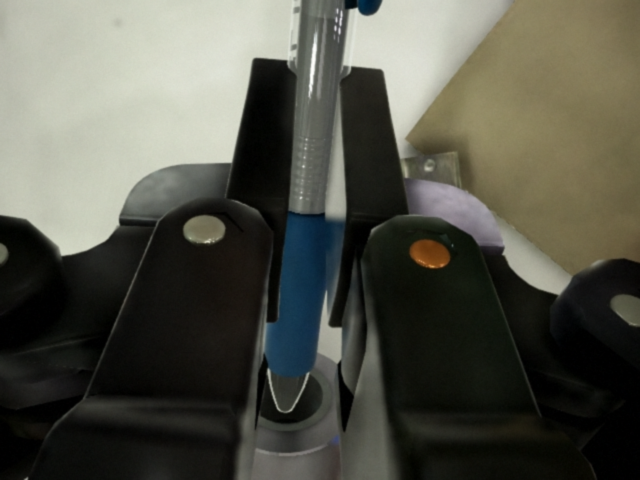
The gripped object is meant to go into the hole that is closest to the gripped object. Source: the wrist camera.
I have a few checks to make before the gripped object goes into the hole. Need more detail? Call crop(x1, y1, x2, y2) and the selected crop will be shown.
crop(130, 210, 400, 480)
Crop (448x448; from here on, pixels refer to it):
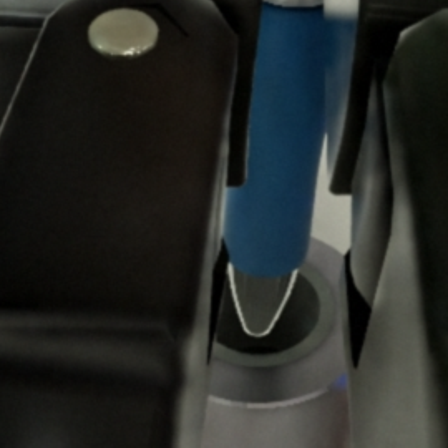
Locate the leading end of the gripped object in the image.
(257, 325)
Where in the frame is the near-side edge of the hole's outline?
(258, 354)
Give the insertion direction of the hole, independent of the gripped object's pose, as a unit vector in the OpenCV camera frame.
[-0.05, 0.85, 0.52]
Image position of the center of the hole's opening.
(259, 305)
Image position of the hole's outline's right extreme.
(320, 306)
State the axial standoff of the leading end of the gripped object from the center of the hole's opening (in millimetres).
0.4
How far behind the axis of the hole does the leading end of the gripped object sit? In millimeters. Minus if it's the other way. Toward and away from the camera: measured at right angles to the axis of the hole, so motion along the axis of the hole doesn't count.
-4.0
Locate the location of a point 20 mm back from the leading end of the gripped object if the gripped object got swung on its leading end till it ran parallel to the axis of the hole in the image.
(259, 216)
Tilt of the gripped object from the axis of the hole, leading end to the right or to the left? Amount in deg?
3.2 degrees left
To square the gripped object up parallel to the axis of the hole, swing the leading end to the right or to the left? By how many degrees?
3.2 degrees right
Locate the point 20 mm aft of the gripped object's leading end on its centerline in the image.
(268, 220)
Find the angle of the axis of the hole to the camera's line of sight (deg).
42.9
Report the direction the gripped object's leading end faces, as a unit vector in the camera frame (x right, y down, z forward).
[-0.11, 0.83, 0.55]
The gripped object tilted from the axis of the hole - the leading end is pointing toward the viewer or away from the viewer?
Away
